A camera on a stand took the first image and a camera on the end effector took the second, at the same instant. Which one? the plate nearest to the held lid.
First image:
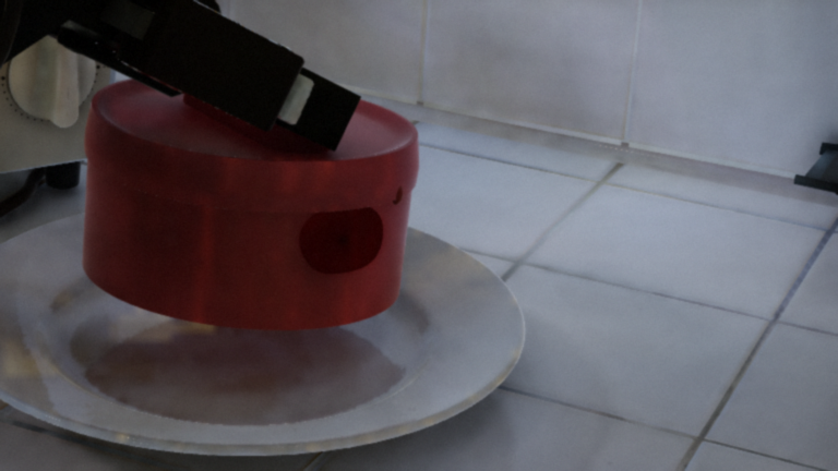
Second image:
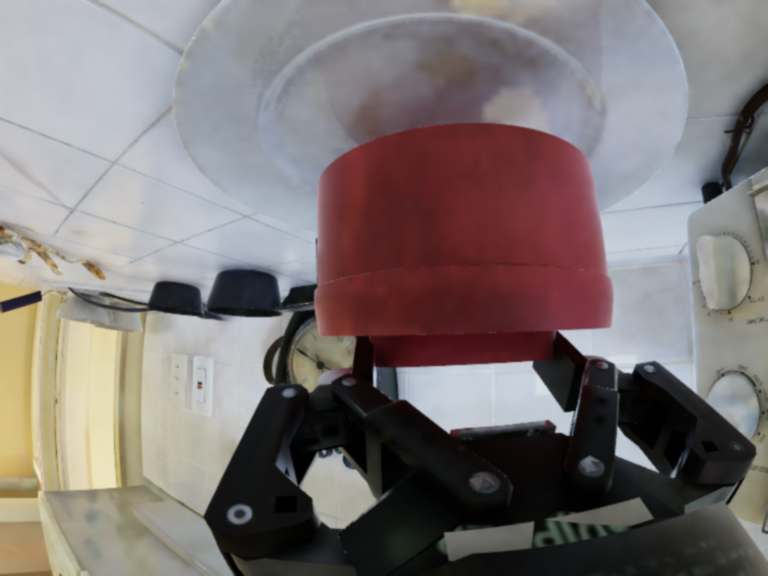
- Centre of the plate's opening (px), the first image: [236, 306]
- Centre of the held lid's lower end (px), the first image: [242, 273]
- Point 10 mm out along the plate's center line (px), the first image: [237, 281]
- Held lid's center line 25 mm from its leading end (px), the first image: [248, 209]
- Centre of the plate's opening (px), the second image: [433, 165]
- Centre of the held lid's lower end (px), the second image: [455, 190]
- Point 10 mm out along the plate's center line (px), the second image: [433, 186]
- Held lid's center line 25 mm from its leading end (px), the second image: [458, 246]
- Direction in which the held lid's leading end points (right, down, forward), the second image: [-0.02, -0.99, 0.11]
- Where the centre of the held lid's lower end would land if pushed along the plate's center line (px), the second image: [454, 176]
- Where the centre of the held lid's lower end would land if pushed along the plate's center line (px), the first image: [242, 291]

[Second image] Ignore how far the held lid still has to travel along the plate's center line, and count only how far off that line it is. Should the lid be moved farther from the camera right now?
No

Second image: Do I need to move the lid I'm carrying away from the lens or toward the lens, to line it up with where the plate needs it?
I need to move it toward the lens.

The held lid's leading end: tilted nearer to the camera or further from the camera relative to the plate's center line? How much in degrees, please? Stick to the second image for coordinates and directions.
6° nearer

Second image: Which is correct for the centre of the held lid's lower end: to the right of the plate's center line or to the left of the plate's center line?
Right

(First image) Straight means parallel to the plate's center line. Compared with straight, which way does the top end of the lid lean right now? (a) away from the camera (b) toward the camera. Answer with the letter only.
a

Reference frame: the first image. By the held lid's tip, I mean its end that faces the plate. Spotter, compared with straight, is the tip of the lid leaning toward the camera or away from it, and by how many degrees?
Toward the camera, 5°
